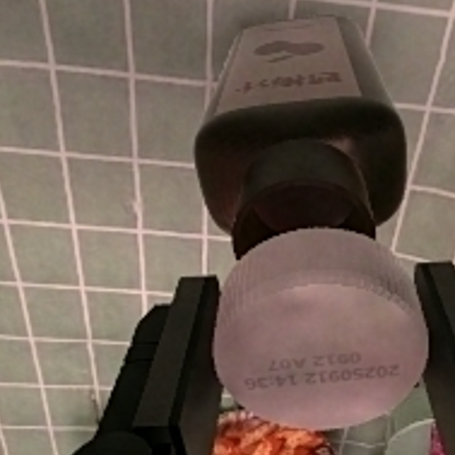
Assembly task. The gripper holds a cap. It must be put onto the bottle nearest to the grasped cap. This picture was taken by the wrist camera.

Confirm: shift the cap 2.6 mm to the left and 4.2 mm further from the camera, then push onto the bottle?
Not yet. That move goes the wrong way. Move the cap 2.6 mm to the left and 4.2 mm nearer to the camera. Then slide it straight on.
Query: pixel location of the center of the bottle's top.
[304, 242]
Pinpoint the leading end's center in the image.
[318, 308]
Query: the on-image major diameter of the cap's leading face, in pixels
196 px
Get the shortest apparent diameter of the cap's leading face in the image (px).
148 px
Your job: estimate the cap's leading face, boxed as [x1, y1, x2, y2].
[220, 226, 416, 375]
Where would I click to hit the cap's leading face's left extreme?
[220, 312]
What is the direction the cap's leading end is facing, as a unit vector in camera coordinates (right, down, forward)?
[-0.02, -0.53, 0.85]
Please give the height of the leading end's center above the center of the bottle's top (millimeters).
18.7 mm
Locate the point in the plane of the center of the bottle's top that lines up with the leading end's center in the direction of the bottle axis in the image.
[315, 256]
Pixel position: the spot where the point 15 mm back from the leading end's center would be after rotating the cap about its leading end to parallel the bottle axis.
[321, 362]
